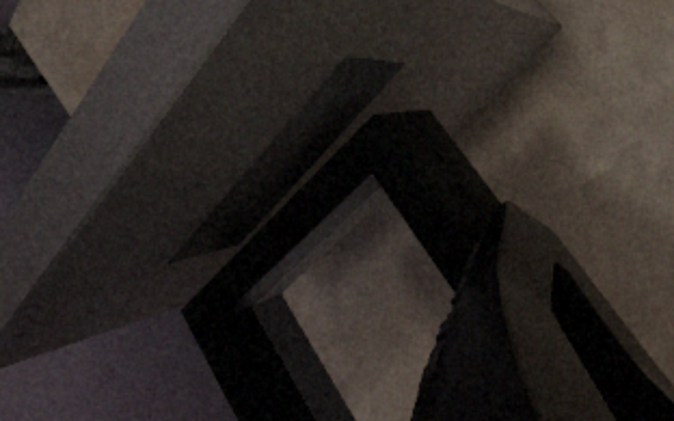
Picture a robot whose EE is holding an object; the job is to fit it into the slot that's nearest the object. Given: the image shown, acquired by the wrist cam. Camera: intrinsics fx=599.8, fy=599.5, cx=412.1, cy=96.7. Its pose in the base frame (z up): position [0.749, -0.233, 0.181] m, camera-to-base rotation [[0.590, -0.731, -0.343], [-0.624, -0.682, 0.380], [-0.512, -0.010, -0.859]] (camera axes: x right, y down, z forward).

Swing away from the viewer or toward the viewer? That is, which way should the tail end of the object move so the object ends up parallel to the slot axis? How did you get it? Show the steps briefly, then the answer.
If it were straight, the object would be seen about 72° from end-on
It's seen about 75° from end-on
Its tail end leans 75 - 72 = 3° away from the viewer, so its leading end points toward the viewer
So: Toward

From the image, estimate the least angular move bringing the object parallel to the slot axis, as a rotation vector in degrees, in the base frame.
[-2, 0, 2]

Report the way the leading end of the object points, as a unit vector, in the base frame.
[0.11, 0.99, 0.04]

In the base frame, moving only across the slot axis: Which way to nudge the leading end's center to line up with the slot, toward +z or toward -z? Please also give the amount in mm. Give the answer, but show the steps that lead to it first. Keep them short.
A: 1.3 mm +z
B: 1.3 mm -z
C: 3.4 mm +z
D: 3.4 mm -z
Move to the right ≈ 2.1 mm, along [0.78, -0.07, -0.62]
Move away from the viewer ≈ 2.7 mm, along [-0.62, 0.05, -0.78]
z: 2.1 × -0.62 + 2.7 × -0.78 = -3.4 mm
So: D

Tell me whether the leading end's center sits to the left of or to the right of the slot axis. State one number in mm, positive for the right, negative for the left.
-2.1

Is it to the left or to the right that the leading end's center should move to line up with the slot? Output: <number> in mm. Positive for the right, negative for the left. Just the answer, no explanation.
2.1

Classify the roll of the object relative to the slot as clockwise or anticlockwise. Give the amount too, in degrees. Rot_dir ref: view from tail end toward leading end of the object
0°
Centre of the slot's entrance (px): (283,166)
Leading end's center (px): (300,212)
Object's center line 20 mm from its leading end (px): (349,290)
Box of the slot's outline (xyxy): [166, 56, 406, 264]
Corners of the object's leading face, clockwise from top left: (373,111), (430,107), (248,282), (178,310)
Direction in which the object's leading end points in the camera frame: [-0.57, -0.76, 0.31]
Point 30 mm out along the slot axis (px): (353,276)
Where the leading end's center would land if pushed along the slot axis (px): (272,167)
